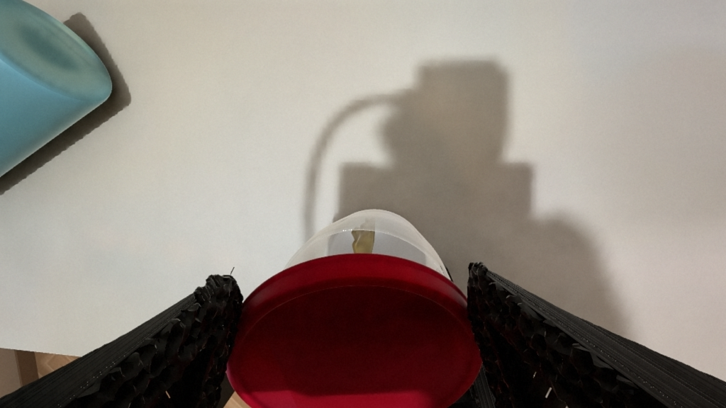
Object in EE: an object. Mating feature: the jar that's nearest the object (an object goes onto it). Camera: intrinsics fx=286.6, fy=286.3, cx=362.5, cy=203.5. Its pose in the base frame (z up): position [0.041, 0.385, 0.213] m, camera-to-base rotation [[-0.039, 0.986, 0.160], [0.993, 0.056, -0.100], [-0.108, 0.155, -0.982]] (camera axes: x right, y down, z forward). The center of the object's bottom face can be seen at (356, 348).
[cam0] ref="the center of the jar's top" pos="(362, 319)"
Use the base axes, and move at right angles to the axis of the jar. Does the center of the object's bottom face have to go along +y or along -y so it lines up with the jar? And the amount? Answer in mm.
+y, 0.4 mm

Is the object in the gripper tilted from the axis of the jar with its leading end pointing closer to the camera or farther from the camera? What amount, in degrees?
closer, 18°

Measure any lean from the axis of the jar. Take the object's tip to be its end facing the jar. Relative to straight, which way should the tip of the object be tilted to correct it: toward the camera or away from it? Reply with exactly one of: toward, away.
away

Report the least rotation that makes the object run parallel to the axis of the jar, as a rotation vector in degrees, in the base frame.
[10, -19, 0]

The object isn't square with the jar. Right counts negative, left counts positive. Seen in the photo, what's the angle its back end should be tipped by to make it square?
12°

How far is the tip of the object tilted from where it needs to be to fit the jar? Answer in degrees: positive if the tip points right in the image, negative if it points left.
-12°

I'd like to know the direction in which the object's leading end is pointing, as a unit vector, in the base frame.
[-0.33, -0.16, -0.93]

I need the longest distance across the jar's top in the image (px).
190 px

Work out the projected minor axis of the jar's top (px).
172 px

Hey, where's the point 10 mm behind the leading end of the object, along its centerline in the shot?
(357, 372)

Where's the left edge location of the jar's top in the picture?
(272, 299)

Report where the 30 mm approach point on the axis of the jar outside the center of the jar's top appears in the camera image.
(354, 363)

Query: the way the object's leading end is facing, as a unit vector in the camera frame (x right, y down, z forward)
[-0.05, -0.47, 0.88]

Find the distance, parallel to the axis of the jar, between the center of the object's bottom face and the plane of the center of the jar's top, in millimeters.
21.0 mm

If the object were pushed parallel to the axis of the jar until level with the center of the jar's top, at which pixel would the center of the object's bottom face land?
(362, 320)
